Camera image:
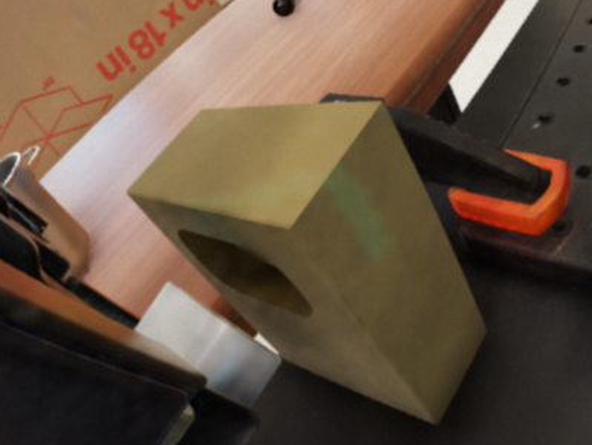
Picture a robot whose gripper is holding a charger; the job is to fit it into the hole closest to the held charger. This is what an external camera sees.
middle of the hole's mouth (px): (241, 272)
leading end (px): (223, 318)
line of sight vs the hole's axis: 75 deg
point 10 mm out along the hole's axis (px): (217, 303)
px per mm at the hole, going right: 4.0
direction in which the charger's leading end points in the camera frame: [0.55, -0.80, 0.23]
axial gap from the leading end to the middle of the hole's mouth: 11.3 mm
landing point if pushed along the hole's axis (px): (248, 284)
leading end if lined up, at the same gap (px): (214, 307)
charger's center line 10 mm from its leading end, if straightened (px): (199, 348)

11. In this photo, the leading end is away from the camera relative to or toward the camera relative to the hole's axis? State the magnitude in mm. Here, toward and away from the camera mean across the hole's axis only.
away, 5.0 mm

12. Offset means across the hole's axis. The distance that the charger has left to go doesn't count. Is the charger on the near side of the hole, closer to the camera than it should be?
No

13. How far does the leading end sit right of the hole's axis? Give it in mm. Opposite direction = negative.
3.2

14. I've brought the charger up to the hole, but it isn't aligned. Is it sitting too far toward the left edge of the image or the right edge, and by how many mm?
The right edge, 3.2 mm

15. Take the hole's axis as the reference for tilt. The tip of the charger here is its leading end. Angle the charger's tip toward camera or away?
away

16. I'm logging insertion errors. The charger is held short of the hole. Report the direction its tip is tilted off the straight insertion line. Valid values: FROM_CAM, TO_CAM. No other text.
TO_CAM

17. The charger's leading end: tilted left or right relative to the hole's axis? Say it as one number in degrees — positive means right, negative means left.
-3
